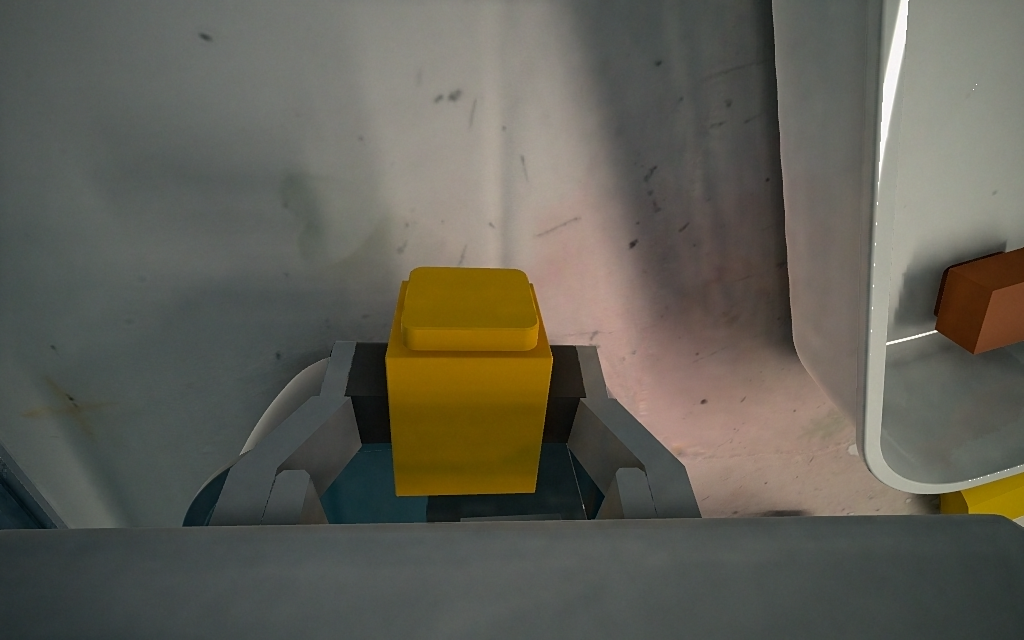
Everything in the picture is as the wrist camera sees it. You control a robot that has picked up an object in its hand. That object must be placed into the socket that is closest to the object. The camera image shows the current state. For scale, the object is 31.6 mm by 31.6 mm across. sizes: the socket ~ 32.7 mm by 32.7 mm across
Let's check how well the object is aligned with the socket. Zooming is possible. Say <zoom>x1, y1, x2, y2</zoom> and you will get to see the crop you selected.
<zoom>190, 40, 790, 640</zoom>
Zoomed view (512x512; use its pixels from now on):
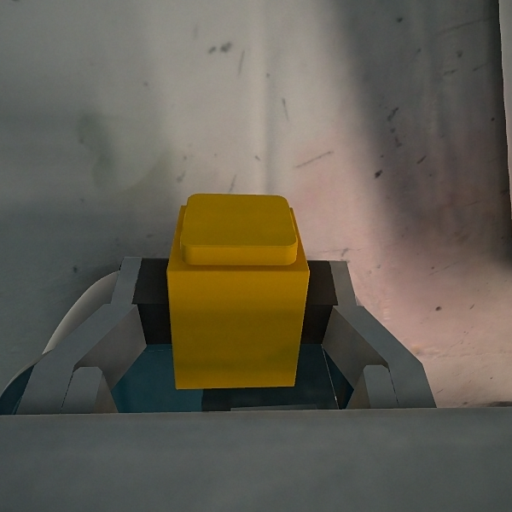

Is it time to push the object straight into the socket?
No. Shift the object 16 mm to the right and 2 mm toward the viewer. Then guide it straight in.

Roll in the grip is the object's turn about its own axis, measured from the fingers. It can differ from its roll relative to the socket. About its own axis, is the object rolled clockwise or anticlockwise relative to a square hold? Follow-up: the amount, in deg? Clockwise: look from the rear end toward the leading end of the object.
anticlockwise, 1°

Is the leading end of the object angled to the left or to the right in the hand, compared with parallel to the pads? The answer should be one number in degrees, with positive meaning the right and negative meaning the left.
0

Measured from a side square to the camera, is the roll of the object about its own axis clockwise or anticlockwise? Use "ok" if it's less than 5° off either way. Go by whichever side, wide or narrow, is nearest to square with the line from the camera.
ok

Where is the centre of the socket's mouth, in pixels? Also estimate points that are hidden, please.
(278, 445)

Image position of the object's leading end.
(235, 344)

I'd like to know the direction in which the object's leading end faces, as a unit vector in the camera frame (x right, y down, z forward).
[-0.07, 0.85, 0.52]

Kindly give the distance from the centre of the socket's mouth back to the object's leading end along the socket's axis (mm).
46 mm

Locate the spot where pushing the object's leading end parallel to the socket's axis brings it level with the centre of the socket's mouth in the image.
(234, 438)
